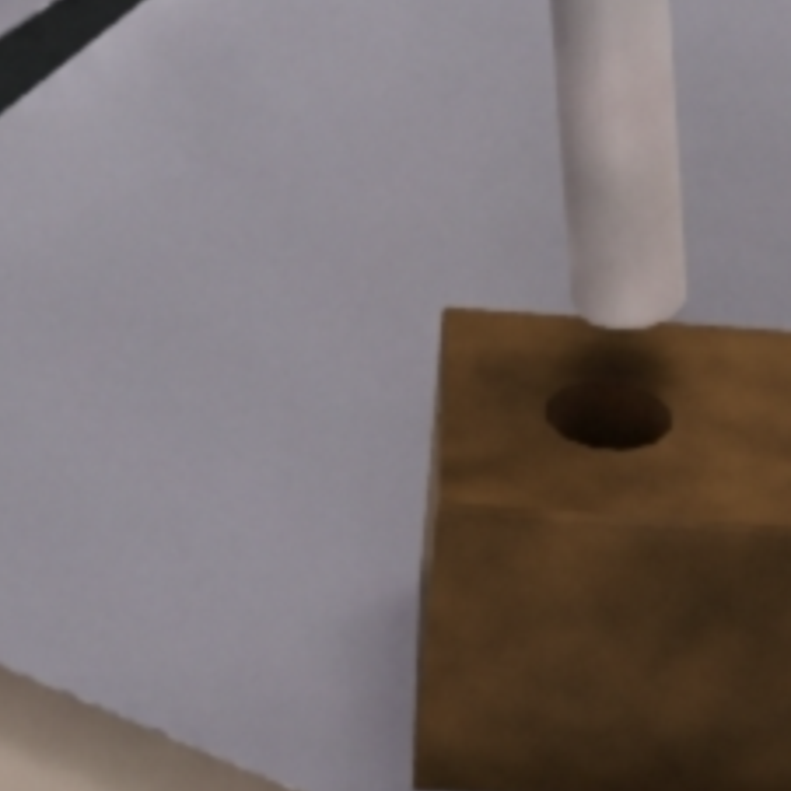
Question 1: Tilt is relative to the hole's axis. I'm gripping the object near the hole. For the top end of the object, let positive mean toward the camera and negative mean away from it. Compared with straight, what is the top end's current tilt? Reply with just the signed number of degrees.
-2
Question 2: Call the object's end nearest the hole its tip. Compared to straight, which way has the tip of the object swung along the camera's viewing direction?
Toward the camera
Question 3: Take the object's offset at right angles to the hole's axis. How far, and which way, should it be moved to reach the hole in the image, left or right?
0.7 mm left
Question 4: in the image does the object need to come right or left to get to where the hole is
left
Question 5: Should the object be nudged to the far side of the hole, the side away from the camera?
No
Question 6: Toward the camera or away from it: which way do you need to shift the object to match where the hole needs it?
Toward
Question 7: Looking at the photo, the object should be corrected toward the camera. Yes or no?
Yes
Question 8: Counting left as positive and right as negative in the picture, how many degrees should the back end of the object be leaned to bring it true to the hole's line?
-9°
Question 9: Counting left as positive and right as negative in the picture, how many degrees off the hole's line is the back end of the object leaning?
9°
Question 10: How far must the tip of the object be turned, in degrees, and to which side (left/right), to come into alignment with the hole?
9 degrees, left
